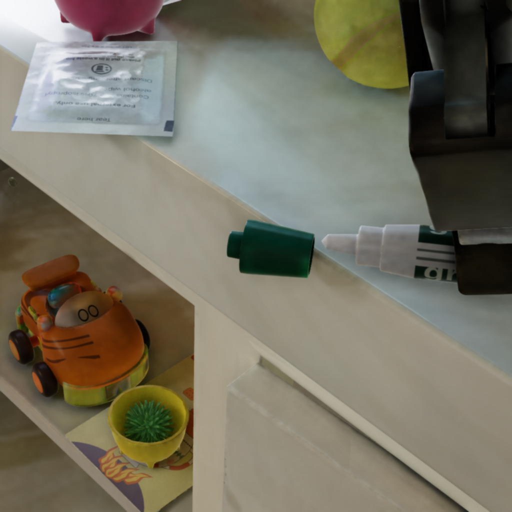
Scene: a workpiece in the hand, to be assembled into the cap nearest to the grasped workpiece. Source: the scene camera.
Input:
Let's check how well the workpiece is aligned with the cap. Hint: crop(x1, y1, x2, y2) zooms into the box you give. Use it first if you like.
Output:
crop(280, 180, 410, 310)
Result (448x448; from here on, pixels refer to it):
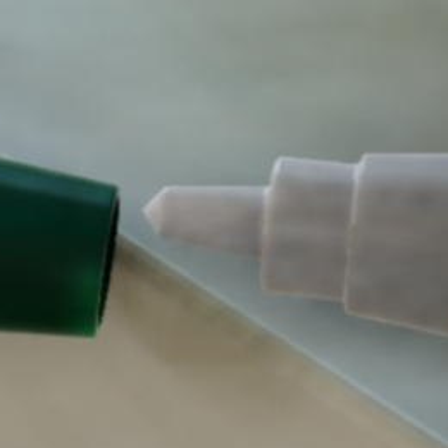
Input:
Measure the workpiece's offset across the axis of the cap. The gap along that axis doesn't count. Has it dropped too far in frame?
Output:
No
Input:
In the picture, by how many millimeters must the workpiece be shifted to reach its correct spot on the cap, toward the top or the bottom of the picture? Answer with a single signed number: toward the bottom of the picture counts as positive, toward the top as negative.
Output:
+5 mm
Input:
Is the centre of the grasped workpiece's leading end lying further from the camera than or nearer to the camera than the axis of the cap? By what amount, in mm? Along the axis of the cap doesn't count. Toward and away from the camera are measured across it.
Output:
Hard to tell from this view: probably between 17 mm nearer and 5 mm nearer. A closer look or another angle would help.
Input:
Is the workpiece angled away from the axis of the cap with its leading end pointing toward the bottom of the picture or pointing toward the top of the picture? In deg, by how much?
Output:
2° down
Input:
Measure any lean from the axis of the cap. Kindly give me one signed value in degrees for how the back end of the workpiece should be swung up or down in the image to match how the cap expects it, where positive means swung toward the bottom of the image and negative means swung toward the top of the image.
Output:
+2°
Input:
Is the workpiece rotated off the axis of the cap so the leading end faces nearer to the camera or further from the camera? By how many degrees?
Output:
2° further
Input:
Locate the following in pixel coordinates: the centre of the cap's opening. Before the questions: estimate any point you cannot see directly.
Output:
(108, 262)
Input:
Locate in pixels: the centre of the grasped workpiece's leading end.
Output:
(142, 210)
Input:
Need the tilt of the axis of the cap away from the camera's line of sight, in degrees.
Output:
86
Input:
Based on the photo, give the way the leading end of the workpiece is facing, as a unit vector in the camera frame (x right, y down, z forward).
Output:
[-0.98, -0.11, 0.15]
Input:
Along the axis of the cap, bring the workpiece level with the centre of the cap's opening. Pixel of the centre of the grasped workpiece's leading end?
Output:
(111, 205)
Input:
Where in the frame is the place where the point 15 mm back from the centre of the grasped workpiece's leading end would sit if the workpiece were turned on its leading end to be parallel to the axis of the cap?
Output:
(299, 233)
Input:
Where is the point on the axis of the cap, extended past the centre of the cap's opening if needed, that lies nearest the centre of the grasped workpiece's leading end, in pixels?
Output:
(138, 266)
